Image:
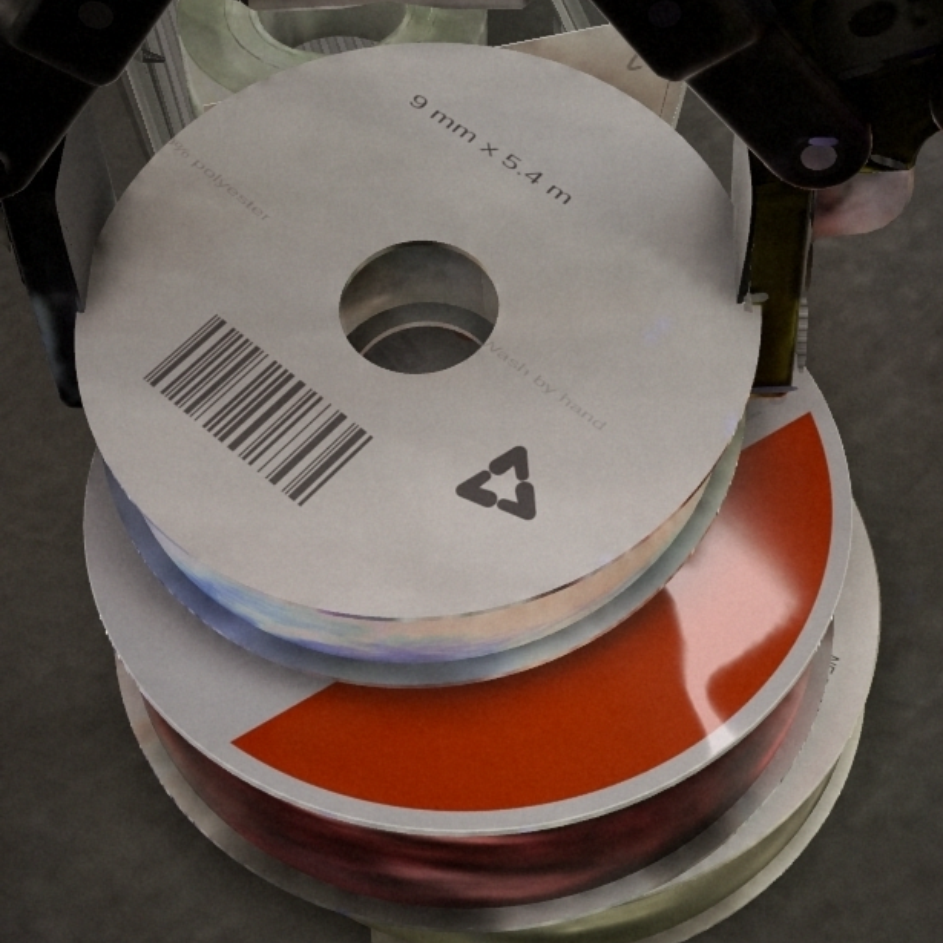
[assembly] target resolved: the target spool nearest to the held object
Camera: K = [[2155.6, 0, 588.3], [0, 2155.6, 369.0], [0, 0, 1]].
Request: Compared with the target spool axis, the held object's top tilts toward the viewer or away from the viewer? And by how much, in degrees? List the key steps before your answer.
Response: If it were straight, the held object would be seen about 39° from end-on
It's seen about 32° from end-on
Its top leans 39 - 32 = 7° toward the viewer, so its leading end points away from the viewer
Answer: 7 degrees toward
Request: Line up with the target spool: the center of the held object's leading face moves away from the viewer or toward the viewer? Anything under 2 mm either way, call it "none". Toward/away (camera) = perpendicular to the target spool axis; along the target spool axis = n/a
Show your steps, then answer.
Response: Leading end at (424, 390), target spool at (470, 483)
Gap along the axis ≈ 8.8 mm
Pushed straight on, it lands at (426, 432)
Its miss has a component of 53.1 px away from the viewer
Scale that way ≈ 6.1 px/mm
Offset = 53.1 / 6.1 = 8.7 mm
Answer: Toward
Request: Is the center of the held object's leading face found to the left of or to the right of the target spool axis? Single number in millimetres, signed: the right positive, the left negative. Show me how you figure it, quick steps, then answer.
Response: Leading end at (424, 390), target spool at (470, 483)
Gap along the axis ≈ 8.8 mm
Pushed straight on, it lands at (426, 432)
Its miss has a component of 42.1 px to the left
Scale that way ≈ 7.71 px/mm
Offset = 42.1 / 7.71 = 5.5 mm
Answer: -5.5
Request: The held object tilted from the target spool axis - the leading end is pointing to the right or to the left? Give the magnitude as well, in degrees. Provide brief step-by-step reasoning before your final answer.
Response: Leading end at (424, 390)
10 mm back along its center line: (419, 348)
If it were straight, that would be at (421, 339)
The difference has a component of 2.8 px to the left
At about 8.06 px/mm, that's 2.8 / 8.06 = 0.3 mm
Its top leans asin(0.3 / 10) = 2° that way, so its leading end points to the right
Answer: 2 degrees right
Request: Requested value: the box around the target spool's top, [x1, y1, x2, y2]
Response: [83, 207, 850, 828]
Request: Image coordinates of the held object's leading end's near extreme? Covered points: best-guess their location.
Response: (436, 687)
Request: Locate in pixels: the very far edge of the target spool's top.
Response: (457, 206)
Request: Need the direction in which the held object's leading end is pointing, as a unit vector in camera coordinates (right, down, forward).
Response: [0.00, 0.53, 0.85]
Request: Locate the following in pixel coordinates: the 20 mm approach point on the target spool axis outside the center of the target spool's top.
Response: (468, 385)
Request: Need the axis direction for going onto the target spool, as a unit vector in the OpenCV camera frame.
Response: [-0.02, 0.64, 0.77]
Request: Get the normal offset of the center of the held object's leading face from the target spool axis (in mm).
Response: 10.3
